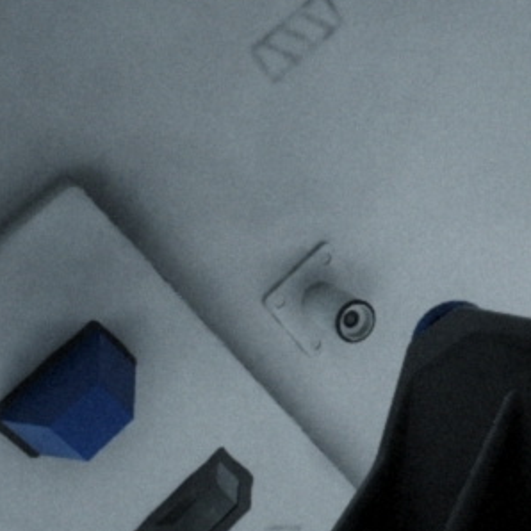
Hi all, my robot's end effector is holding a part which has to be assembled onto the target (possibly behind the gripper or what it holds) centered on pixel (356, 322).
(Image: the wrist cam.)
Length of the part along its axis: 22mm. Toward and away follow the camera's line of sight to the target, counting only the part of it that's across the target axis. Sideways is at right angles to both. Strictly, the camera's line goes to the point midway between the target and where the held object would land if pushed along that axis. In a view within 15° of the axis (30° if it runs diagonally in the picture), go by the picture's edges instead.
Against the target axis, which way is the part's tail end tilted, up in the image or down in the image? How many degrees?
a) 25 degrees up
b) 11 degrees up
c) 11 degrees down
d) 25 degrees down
c

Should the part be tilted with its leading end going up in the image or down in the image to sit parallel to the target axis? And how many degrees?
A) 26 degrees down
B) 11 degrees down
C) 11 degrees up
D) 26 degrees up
B

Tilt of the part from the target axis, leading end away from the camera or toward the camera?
Away

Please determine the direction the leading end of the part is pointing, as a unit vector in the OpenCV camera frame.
[-0.30, -0.38, 0.87]

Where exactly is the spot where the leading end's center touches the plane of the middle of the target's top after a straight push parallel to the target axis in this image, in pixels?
x=368, y=297

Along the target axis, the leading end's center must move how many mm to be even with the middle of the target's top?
29 mm

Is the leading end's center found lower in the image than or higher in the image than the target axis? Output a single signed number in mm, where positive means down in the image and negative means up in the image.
-5

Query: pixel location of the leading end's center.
x=451, y=340
